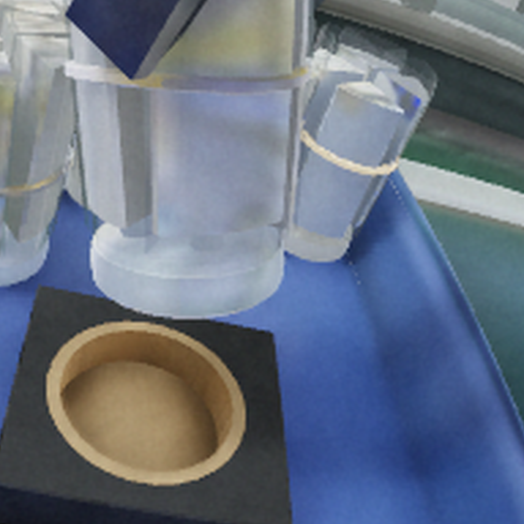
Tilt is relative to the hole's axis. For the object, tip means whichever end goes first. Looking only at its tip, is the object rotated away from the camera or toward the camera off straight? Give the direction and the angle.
Toward the camera, 11°
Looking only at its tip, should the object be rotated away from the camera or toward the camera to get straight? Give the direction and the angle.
Away from the camera, 11°
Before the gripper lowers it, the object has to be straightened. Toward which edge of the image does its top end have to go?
Right
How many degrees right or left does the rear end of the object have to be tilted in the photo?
17° right.
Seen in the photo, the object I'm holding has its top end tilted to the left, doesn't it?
Yes
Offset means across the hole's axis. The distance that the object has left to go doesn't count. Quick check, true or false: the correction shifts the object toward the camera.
True
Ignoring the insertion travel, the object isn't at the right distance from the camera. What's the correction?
Bring it closer to the camera.
